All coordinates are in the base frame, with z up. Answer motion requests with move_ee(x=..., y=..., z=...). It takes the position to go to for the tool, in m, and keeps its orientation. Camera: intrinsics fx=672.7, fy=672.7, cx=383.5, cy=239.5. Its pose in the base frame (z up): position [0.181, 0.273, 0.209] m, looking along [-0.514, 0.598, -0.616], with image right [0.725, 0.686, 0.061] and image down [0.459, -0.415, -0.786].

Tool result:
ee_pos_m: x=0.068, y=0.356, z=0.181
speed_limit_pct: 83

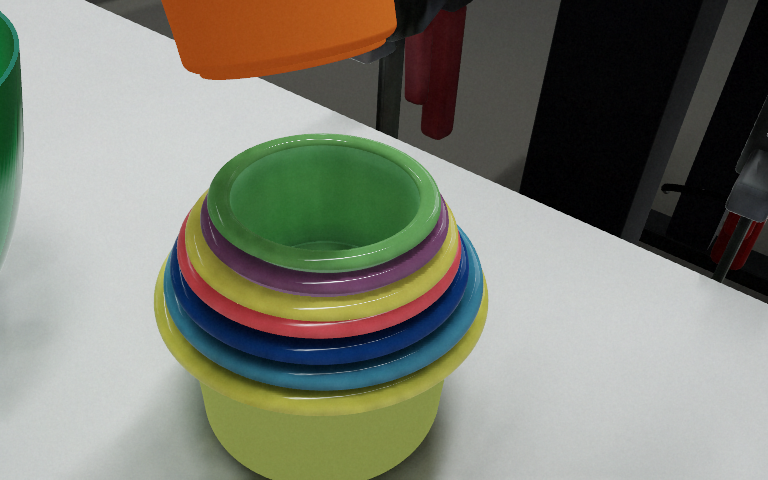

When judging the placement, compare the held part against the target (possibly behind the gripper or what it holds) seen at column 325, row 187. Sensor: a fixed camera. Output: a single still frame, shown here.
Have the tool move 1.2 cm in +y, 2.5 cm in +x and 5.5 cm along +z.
move_ee(x=0.093, y=0.368, z=0.236)
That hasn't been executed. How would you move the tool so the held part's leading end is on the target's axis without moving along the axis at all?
move_ee(x=0.068, y=0.365, z=0.181)
